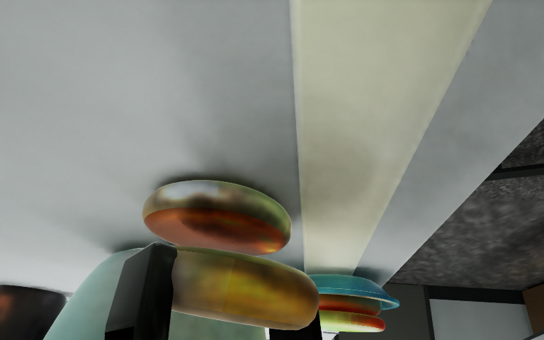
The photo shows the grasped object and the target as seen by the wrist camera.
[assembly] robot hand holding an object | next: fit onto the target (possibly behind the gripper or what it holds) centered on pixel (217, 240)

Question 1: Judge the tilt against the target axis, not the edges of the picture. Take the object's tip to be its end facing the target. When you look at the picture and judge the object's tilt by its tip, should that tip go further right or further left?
The tip should go further left.

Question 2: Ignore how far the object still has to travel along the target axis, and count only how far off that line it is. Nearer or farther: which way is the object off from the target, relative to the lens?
Nearer

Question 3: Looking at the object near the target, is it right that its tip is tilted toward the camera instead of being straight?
Yes

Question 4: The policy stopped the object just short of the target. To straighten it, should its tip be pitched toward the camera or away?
Its tip should be pitched away from the camera.
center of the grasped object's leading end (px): (239, 260)
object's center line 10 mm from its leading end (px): (232, 289)
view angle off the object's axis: 84 degrees

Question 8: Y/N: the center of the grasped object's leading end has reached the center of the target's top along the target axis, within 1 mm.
no
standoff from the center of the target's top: 13.5 mm
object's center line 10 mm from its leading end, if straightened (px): (235, 289)
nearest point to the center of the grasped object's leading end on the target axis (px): (211, 270)
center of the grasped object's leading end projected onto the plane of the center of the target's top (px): (243, 225)
